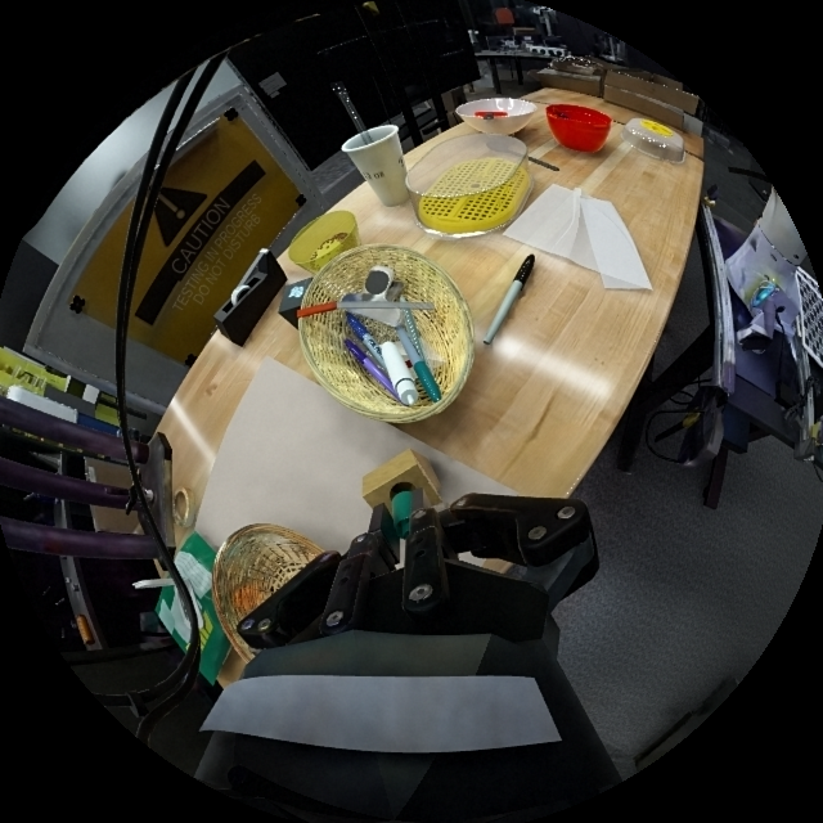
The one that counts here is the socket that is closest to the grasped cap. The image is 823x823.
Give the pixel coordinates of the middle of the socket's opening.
(403, 494)

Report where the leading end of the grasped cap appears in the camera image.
(406, 503)

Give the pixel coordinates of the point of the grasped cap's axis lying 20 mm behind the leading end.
(408, 519)

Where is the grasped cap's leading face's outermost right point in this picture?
(420, 500)

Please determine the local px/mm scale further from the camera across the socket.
1.3

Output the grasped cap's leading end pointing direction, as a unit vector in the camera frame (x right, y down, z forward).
[-0.08, -0.19, 0.98]

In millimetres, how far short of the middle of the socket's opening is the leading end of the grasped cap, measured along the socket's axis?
13.0 mm

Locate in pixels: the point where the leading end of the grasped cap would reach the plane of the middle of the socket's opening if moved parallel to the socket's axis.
(403, 495)

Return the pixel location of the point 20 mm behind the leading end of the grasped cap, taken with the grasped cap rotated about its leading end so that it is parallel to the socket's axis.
(410, 519)
